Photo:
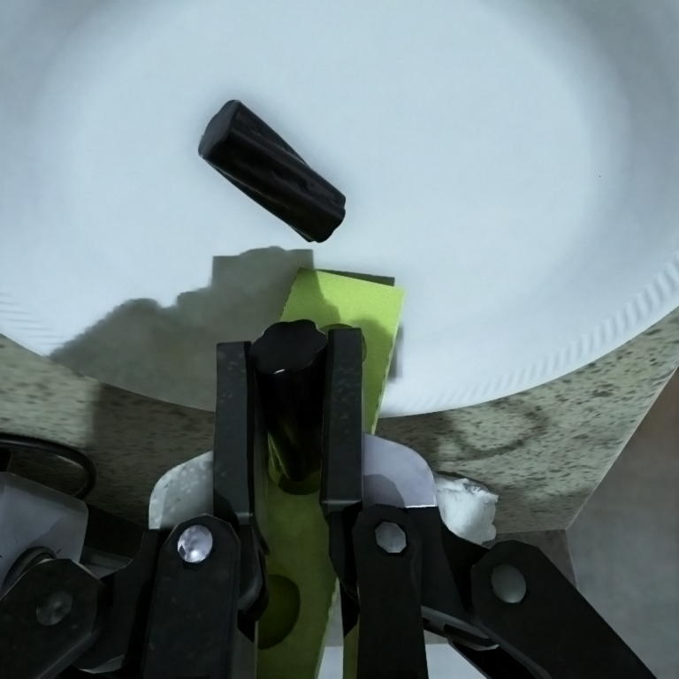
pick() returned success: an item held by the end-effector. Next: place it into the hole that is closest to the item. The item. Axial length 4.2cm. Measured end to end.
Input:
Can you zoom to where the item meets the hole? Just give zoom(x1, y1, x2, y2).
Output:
zoom(170, 290, 460, 580)
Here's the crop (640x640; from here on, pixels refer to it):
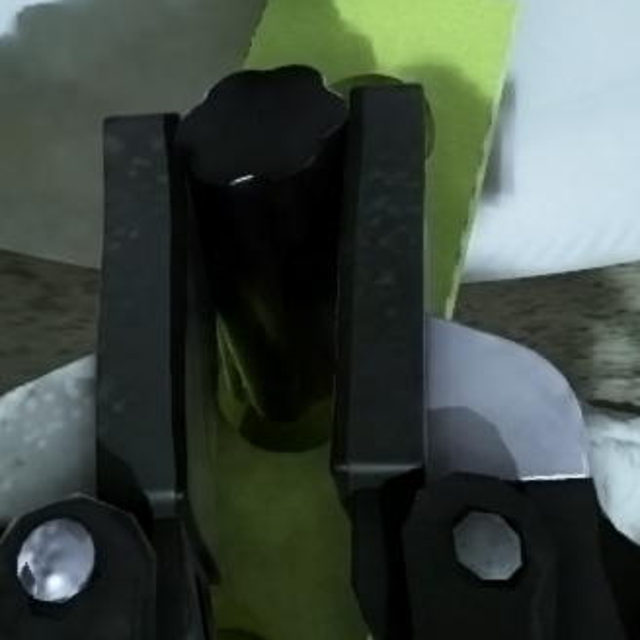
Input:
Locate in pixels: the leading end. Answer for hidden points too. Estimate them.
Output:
x=296, y=366
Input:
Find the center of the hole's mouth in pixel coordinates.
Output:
x=293, y=374
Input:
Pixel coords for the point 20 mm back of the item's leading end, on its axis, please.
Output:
x=277, y=260
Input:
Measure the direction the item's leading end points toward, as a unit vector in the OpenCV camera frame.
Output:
[0.05, 0.71, 0.70]
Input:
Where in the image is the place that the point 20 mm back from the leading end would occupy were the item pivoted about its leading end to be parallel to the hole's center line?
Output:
x=287, y=301
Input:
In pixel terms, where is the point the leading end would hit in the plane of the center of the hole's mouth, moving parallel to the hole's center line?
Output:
x=297, y=374
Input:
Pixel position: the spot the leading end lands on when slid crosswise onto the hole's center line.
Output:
x=292, y=366
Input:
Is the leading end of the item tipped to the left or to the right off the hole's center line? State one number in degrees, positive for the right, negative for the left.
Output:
1
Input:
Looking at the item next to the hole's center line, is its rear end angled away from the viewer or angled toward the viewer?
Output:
away
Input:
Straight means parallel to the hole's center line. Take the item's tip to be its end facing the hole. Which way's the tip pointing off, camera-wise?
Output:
Toward the camera.
